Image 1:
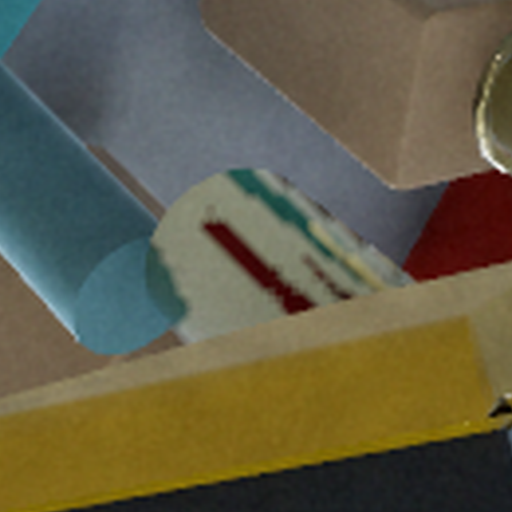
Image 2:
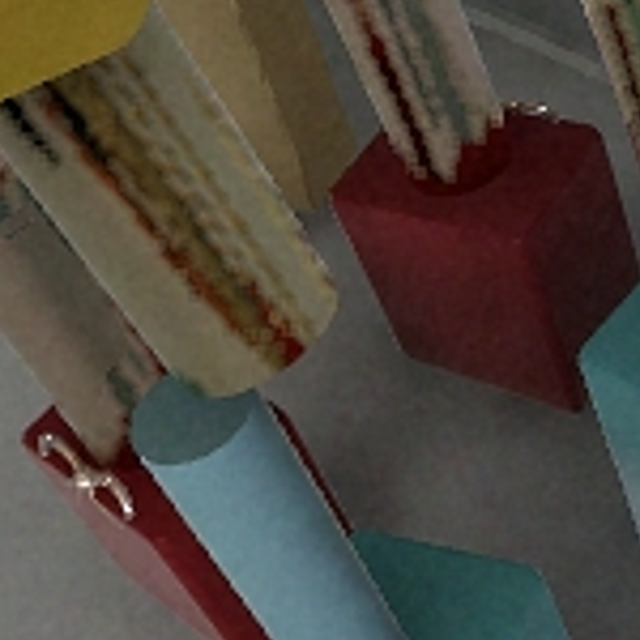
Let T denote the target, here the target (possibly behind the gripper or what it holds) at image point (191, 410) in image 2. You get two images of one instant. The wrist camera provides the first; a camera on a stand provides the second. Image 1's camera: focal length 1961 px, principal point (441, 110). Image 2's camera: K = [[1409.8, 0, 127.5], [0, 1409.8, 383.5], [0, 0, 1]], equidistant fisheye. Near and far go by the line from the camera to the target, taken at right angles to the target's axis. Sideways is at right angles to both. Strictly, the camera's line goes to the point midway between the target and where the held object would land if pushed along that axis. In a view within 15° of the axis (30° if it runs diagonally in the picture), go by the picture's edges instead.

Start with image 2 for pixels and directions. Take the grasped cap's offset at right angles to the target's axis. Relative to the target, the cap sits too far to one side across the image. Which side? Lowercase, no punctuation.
right
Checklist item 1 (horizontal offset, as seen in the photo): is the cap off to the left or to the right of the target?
Right
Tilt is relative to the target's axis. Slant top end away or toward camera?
toward
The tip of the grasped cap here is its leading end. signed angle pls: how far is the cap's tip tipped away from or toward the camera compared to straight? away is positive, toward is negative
-11.6°
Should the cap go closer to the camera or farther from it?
Closer
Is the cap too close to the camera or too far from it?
Too far
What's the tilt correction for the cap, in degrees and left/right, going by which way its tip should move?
3.7° left
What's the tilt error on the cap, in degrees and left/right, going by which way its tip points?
3.7° right
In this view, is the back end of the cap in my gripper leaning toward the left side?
Yes
